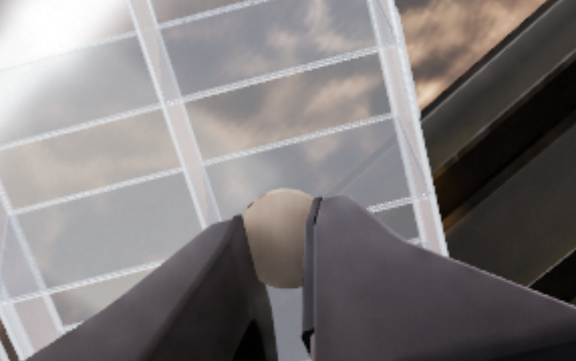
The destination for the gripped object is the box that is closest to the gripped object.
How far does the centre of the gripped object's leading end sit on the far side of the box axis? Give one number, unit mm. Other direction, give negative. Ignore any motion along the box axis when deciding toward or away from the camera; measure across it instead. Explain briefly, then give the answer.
Leading end at (286, 234), box at (301, 150)
Gap along the axis ≈ 9.9 mm
Pushed straight in, it lands at (276, 186)
Its miss has a component of 29.2 px away from the camera
Scale that way ≈ 6.08 px/mm
Offset = 29.2 / 6.08 = 4.8 mm
=> 4.8
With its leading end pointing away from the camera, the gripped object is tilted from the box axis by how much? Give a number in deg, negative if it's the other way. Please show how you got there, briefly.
If it were straight, the gripped object would be seen about 41° from end-on
It's seen about 12° from end-on
Its rear end leans 41 - 12 = 29° towards the camera, so its leading end points away from the camera
=> 29
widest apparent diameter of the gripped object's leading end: 97 px
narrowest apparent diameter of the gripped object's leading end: 93 px
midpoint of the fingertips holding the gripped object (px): (292, 249)
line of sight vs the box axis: 37°
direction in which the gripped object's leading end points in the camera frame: [0.12, -0.01, 0.99]
